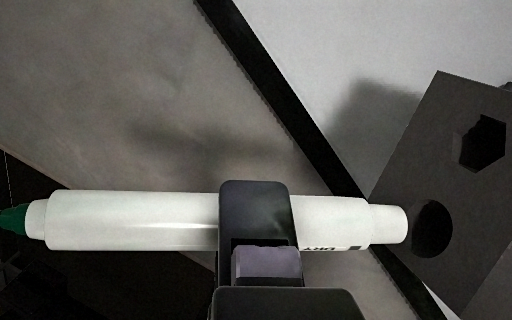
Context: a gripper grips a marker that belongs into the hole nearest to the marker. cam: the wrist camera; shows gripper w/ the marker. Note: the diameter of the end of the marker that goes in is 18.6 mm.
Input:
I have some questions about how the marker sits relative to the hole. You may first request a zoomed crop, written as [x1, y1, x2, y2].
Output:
[252, 60, 512, 320]
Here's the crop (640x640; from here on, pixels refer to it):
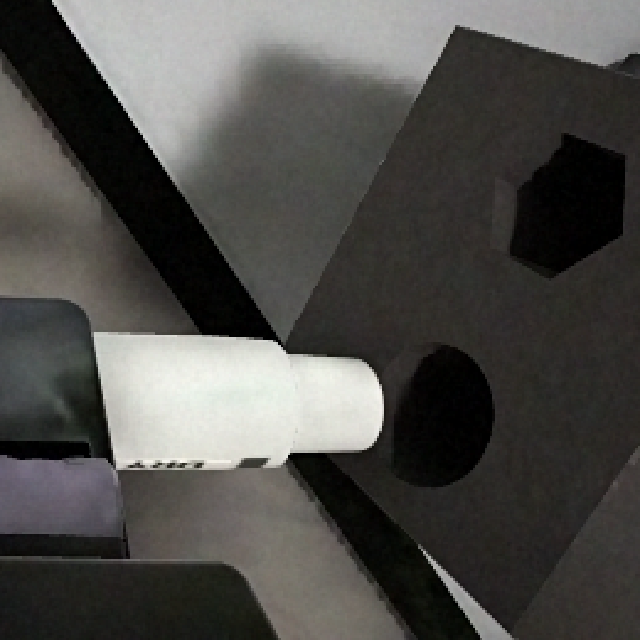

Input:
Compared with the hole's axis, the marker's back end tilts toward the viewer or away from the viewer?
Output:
Away

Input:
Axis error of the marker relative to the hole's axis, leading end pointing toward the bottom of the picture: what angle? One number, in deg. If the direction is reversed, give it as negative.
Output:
-11

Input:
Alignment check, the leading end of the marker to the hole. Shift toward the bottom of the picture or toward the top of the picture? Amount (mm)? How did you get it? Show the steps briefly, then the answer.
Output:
Leading end at [361, 404], hole at [427, 414]
Gap along the axis ≈ 14.1 mm
Pushed straight in, it lands at [427, 419]
Its miss has a component of 5.3 px toward the bottom of the picture
Scale that way ≈ 6.65 px/mm
Offset = 5.3 / 6.65 = 0.8 mm
Final answer: 0.8 mm up
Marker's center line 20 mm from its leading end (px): [230, 402]
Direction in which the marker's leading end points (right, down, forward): [0.99, 0.04, 0.16]
